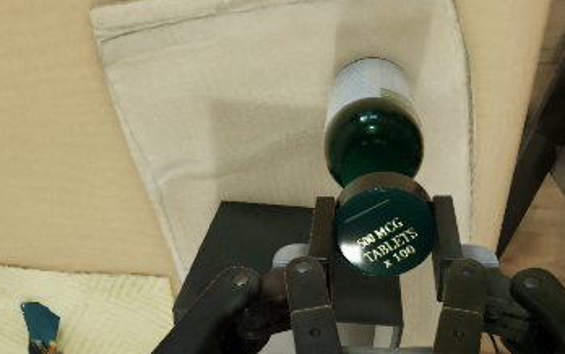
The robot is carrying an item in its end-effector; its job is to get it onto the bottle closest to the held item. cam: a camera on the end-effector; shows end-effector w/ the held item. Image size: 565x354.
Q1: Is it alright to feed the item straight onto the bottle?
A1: Not yet. Move the item 3.0 mm to the left and 0.8 mm nearer to the camera. Then push it straight on.
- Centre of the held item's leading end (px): (383, 216)
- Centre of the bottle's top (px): (374, 174)
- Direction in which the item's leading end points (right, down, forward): [0.01, -0.54, 0.84]
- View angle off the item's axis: 31.2°
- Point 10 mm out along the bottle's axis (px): (374, 184)
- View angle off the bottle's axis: 27.1°
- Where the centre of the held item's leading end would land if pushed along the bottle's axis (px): (381, 175)
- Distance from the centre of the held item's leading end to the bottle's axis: 3.1 mm
